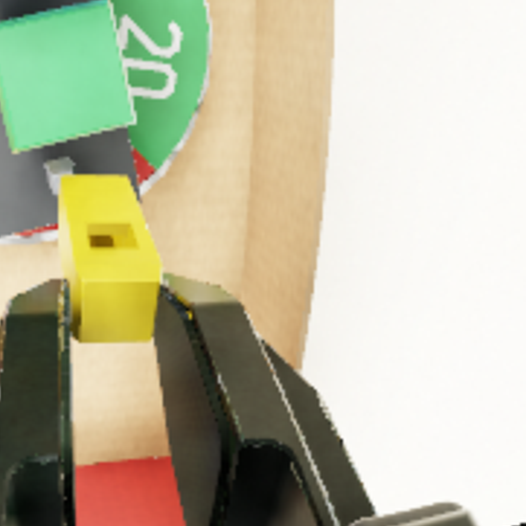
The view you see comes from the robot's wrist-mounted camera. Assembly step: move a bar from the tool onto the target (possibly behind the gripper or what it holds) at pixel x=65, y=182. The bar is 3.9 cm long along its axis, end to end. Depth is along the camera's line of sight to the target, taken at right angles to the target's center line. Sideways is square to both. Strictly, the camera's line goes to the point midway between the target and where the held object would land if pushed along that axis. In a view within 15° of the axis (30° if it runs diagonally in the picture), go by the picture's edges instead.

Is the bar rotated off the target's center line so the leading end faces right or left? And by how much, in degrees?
7° right

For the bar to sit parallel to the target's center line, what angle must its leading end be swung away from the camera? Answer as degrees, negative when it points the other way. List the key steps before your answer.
Leading end at [92, 205]
30 mm back along its center line: [111, 283]
If it were straight, that would be at [121, 255]
The difference has a component of 20.5 px away from the camera
At about 5.43 px/mm, that's 20.5 / 5.43 = 3.8 mm
Its back end leans asin(3.8 / 30) = 7° that way, so its leading end points toward the camera
So: 7

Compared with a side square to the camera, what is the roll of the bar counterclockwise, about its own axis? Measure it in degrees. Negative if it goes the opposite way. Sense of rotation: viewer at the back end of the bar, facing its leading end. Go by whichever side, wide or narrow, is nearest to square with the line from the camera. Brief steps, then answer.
Across its leading end, its midline runs from [58, 205] to [124, 206]
Square to the camera, that would run from [59, 214] to [124, 197]
So it's rolled about 16° clockwise
So: -16

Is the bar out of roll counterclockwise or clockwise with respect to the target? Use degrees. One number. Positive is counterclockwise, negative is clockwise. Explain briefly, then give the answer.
Across its leading end, its midline runs from [58, 205] to [124, 206]
Matched to the target, that would run from [59, 212] to [124, 199]
So it's rolled about 14° clockwise
So: -14

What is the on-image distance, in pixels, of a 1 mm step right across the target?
4.1

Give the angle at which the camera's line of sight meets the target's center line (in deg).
16

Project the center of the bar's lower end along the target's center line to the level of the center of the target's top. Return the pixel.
[76, 180]

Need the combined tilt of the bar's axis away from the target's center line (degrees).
10
